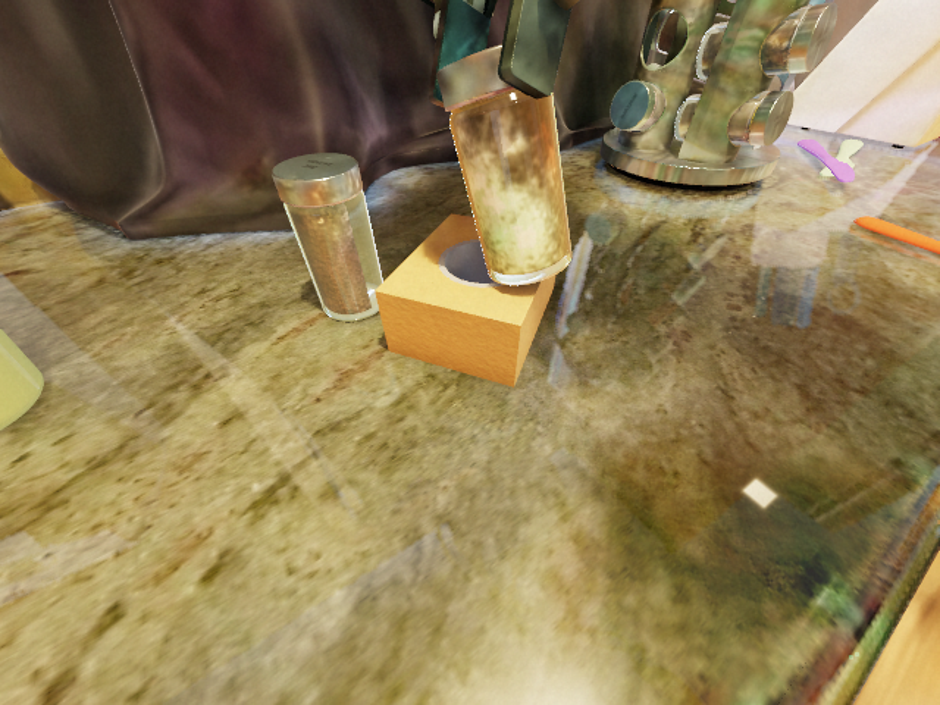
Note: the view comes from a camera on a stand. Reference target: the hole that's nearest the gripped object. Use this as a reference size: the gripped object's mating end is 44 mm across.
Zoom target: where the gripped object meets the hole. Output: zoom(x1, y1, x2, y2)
zoom(370, 0, 840, 470)
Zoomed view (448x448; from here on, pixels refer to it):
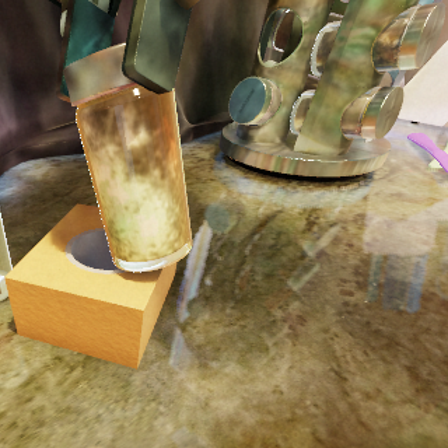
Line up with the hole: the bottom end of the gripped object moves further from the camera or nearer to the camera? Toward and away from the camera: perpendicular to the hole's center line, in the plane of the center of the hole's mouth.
Further
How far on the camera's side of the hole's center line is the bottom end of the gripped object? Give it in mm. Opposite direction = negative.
15.8
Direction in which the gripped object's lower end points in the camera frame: [0.27, 0.80, 0.54]
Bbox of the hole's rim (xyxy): [70, 230, 146, 270]
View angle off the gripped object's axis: 67 degrees
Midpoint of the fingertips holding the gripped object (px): [106, 100]
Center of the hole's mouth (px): [108, 248]
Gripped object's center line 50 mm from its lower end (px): [133, 159]
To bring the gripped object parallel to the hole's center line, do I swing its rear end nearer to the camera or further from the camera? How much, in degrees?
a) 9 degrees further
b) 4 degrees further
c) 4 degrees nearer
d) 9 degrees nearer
d
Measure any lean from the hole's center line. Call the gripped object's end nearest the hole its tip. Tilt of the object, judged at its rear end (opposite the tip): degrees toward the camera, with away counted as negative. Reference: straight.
-9°
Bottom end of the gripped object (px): [152, 255]
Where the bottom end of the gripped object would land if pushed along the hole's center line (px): [151, 265]
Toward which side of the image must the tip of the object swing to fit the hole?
Left
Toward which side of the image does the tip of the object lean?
Right
